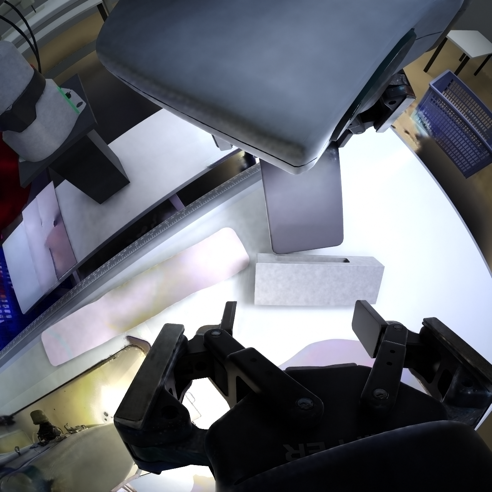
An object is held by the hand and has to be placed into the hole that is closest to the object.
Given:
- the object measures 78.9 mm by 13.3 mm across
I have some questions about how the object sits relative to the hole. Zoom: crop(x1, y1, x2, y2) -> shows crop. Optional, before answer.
crop(240, 140, 400, 300)
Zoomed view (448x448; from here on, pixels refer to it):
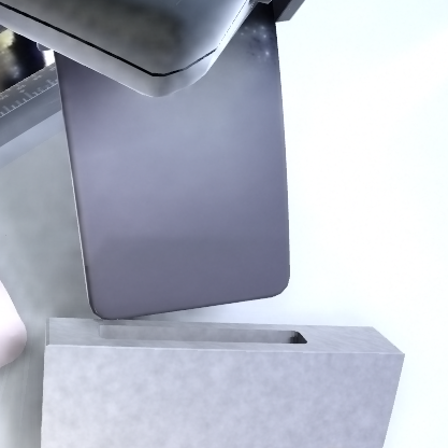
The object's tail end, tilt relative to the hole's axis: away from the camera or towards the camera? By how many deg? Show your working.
If it were straight, the object would be seen about 72° from end-on
It's seen about 66° from end-on
Its tail end leans 72 - 66 = 6° towards the camera, so its leading end points away from the camera
Answer: Towards, 6°
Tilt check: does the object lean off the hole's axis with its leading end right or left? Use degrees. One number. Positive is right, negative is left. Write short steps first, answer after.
Leading end at (190, 304)
50 mm back along its center line: (181, 177)
If it were straight, that would be at (202, 175)
The difference has a component of 20.6 px left
At about 2.71 px/mm, that's 20.6 / 2.71 = 7.6 mm
Its tail end leans asin(7.6 / 50) = 9° that way, so its leading end points right
Answer: 9
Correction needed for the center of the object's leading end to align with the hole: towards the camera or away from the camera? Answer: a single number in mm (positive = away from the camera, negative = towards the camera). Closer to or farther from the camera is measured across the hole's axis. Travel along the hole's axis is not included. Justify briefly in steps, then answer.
Leading end at (190, 304), hole at (204, 334)
Gap along the axis ≈ 6.8 mm
Pushed straight in, it lands at (189, 320)
Its miss has a component of 12.0 px away from the camera
Scale that way ≈ 0.88 px/mm
Offset = 12.0 / 0.88 = 13.6 mm
Answer: -13.6
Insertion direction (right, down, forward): [-0.02, 0.95, 0.31]
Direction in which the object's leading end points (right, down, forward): [0.15, 0.92, 0.37]
